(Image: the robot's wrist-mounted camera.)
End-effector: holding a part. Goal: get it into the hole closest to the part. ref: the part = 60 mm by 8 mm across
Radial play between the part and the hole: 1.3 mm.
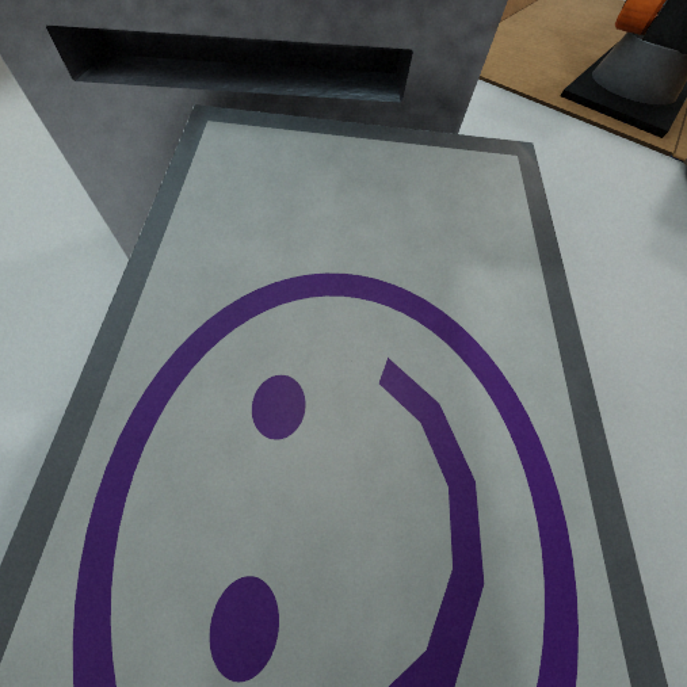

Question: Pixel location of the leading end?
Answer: (360, 136)
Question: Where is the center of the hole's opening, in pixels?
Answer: (235, 66)
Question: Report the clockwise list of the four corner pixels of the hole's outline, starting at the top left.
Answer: (44, 25), (413, 49), (402, 102), (73, 81)
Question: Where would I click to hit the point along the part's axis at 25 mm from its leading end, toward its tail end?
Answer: (349, 271)
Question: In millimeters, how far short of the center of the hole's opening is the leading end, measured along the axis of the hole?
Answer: 7 mm
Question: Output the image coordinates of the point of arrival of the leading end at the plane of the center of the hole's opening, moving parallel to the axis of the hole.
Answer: (359, 115)
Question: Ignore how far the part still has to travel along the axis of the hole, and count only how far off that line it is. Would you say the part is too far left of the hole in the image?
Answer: No
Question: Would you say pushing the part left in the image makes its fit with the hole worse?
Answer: No
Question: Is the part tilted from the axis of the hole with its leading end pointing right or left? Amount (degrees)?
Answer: right, 1 degree
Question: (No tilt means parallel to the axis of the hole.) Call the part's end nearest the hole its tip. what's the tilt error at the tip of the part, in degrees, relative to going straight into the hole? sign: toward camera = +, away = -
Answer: +15°
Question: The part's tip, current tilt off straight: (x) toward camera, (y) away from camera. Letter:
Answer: x
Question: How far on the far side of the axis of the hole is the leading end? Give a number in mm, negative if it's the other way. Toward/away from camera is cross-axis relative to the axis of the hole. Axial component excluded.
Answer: 5
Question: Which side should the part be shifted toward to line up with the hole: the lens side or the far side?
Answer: the lens side
